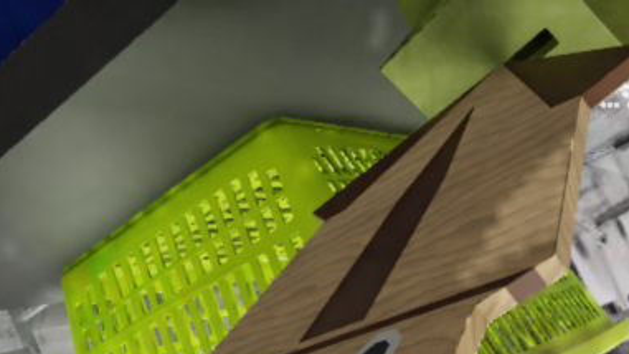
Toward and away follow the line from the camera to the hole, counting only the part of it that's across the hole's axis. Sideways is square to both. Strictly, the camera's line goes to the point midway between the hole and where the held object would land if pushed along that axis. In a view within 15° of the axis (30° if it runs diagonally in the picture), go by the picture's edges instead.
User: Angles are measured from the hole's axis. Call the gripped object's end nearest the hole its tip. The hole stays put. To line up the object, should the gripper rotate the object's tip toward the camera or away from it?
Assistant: Rotate the tip 2° away from the camera.

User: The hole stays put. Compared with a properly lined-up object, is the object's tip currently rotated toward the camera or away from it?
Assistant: The tip is rotated 2° toward the camera.

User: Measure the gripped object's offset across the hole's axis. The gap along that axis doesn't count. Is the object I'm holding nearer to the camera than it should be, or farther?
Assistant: It's nearer than it should be.

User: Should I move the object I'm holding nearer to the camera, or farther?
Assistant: I should move it farther.

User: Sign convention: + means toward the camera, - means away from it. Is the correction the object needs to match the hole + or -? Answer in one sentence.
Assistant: The correction is -.

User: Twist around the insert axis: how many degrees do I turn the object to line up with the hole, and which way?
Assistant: 10°, counterclockwise

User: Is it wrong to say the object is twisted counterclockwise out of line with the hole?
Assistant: Yes
